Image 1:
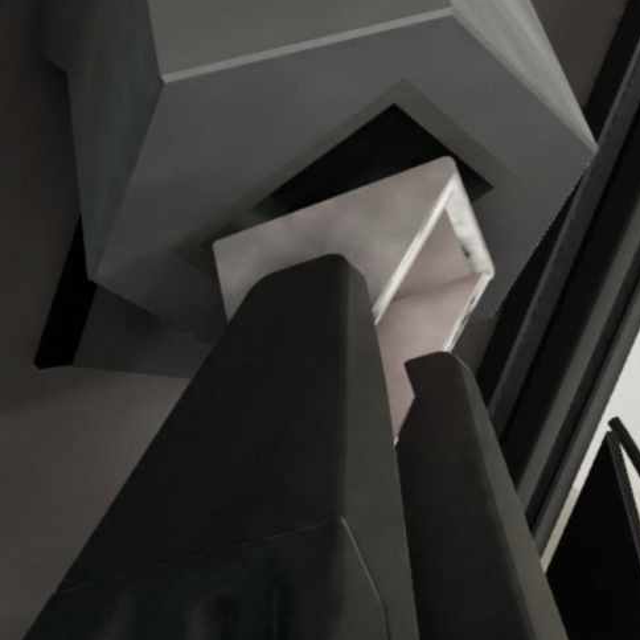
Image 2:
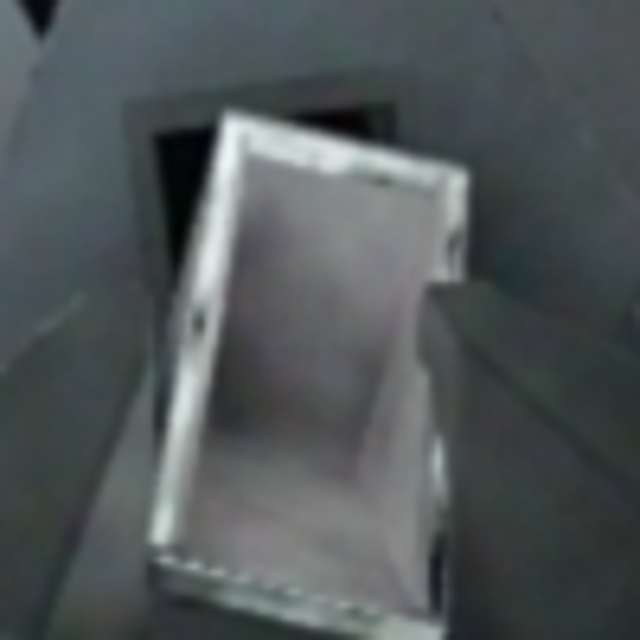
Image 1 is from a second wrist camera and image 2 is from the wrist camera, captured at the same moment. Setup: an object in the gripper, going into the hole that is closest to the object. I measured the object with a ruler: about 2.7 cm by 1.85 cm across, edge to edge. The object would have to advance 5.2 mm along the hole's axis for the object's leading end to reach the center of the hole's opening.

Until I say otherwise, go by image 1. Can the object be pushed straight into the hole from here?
Not yet. Roll the object 21.5° counterclockwise, as seen from its rear end. Then push it straight in.
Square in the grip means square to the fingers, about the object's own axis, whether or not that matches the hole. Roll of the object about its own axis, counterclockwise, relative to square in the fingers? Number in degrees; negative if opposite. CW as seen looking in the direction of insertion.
-14.9
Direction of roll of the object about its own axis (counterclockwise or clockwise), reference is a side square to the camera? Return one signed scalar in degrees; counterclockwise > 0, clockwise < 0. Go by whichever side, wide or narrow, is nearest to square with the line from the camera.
6.7
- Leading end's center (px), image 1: (357,249)
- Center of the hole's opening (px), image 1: (350,215)
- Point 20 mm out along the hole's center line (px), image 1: (387,351)
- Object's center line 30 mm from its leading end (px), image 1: (422,473)
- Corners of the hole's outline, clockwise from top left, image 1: (199,245), (394,102), (494,187), (311,314)
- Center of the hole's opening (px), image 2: (292,289)
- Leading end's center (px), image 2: (297,305)
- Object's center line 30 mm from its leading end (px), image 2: (345,413)
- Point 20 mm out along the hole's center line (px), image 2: (316,349)
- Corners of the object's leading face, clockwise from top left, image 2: (224,106), (461,165), (367,497), (138,441)
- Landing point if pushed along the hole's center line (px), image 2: (292,291)
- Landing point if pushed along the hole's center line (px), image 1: (348,216)
